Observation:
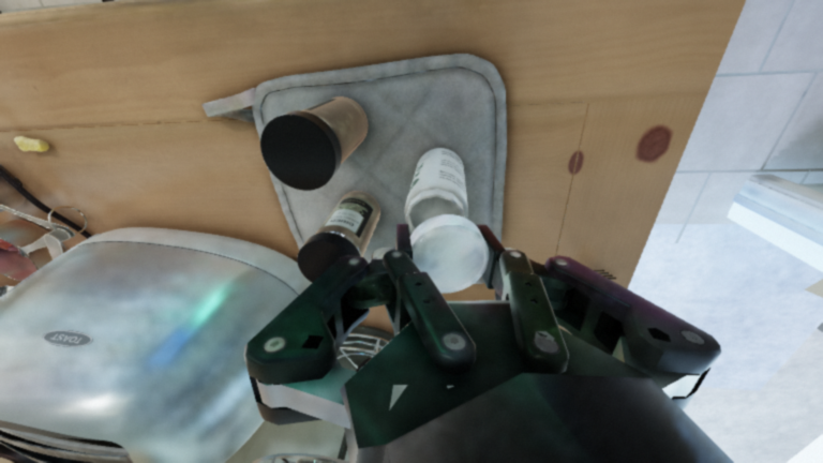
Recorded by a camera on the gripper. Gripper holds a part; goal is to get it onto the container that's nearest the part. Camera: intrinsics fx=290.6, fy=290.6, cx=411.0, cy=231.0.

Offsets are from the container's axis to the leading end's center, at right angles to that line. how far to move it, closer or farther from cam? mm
closer, 3.9 mm
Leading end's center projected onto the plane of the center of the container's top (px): [445, 227]
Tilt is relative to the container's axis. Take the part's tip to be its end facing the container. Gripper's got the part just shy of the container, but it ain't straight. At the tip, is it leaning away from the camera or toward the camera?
Away
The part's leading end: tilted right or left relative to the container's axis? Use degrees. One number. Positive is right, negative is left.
-9
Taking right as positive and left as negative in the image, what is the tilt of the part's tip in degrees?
-9°
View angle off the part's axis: 33°
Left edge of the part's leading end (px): [406, 250]
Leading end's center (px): [445, 249]
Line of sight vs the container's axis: 30°
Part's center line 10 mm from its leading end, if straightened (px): [445, 260]
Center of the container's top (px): [435, 221]
